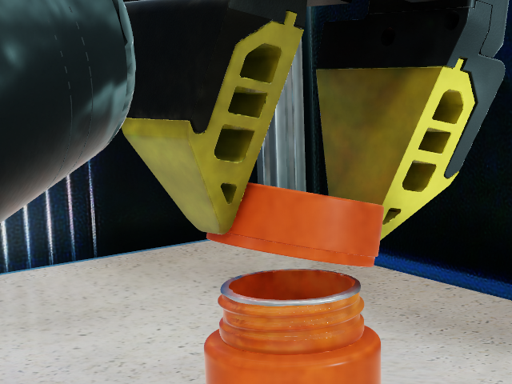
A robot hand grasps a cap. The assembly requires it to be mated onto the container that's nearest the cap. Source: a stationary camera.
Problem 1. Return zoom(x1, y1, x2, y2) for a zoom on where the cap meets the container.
zoom(150, 100, 430, 380)
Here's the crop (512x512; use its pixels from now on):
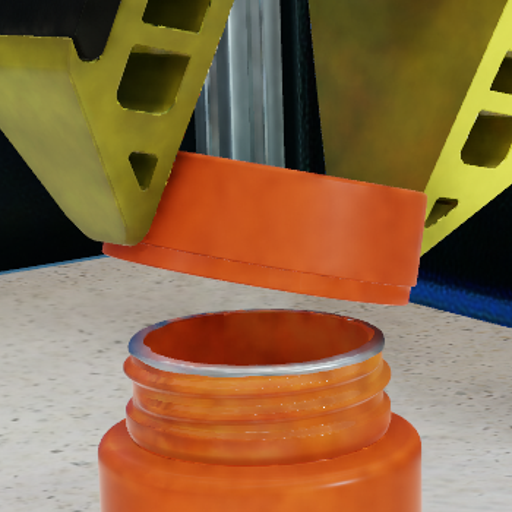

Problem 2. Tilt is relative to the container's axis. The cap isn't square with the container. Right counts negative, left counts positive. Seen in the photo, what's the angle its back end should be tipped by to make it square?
11°

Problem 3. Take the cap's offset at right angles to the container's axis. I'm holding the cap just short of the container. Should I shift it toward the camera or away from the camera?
I should shift it toward the camera.

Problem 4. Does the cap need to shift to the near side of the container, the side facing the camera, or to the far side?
near

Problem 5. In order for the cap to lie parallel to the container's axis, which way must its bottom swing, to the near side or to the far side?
far side

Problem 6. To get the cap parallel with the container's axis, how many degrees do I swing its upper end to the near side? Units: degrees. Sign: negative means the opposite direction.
9

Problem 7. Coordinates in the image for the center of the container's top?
[256, 336]

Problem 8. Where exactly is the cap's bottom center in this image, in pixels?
[254, 278]

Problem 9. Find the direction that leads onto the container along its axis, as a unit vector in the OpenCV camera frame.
[0.03, 0.99, 0.16]

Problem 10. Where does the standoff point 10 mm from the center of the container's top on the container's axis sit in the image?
[254, 275]

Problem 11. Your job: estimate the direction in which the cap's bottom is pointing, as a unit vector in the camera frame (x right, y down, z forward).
[-0.17, 0.99, 0.00]

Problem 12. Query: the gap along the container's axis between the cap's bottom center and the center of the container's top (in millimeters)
8.9 mm

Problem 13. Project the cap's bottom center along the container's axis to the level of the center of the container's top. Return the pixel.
[256, 332]

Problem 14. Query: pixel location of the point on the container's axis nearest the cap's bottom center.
[254, 282]

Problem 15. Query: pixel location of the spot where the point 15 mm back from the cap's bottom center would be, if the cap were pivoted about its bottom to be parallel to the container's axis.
[251, 186]
